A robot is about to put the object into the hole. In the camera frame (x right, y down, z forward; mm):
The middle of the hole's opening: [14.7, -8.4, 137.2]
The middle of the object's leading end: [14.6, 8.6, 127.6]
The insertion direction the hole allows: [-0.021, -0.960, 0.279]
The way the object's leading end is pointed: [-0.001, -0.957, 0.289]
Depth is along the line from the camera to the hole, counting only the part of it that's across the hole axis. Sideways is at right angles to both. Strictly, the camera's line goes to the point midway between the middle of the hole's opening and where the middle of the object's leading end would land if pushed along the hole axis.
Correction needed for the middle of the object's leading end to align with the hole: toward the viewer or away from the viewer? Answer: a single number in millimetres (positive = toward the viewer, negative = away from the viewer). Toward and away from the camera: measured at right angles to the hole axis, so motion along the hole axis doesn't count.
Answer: -4.5
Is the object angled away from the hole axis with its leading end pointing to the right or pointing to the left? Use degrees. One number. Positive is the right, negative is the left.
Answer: +1.1
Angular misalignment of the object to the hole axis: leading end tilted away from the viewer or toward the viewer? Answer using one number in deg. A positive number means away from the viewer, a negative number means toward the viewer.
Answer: +0.7
